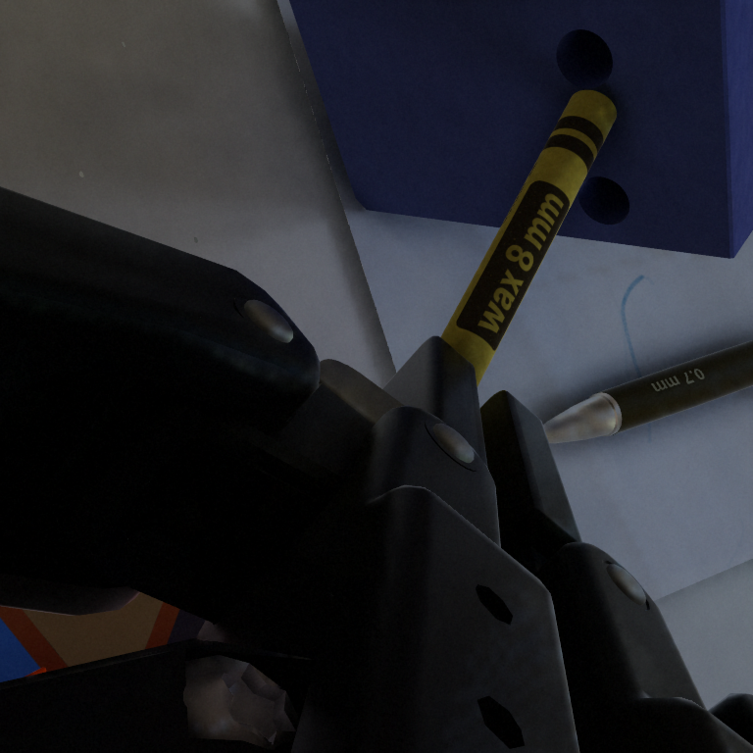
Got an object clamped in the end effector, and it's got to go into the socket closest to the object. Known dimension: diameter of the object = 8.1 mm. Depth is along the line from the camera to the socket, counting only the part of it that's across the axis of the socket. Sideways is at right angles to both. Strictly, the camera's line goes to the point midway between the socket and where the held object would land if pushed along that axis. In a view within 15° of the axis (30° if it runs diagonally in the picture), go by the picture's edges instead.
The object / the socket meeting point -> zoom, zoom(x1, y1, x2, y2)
zoom(390, 0, 670, 280)
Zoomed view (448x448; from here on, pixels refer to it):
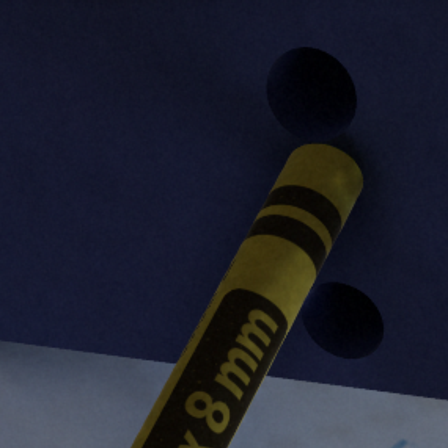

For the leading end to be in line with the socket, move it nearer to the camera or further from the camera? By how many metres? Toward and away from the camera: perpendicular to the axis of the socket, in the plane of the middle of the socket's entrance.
nearer, 0.004 m

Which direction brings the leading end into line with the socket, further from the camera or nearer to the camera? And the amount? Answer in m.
nearer, 0.004 m

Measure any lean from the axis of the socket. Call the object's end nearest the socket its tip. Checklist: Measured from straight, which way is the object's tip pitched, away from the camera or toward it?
The tip is pitched 10° toward the camera.

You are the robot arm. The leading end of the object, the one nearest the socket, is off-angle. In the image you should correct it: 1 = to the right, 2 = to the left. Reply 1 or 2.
1
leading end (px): (326, 171)
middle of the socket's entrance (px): (310, 95)
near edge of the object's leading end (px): (349, 152)
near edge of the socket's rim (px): (341, 63)
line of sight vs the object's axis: 50°
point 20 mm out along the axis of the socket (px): (210, 191)
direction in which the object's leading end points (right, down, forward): [0.46, -0.82, 0.33]
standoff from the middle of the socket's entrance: 0.002 m
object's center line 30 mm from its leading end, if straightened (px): (175, 327)
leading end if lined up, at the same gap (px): (303, 102)
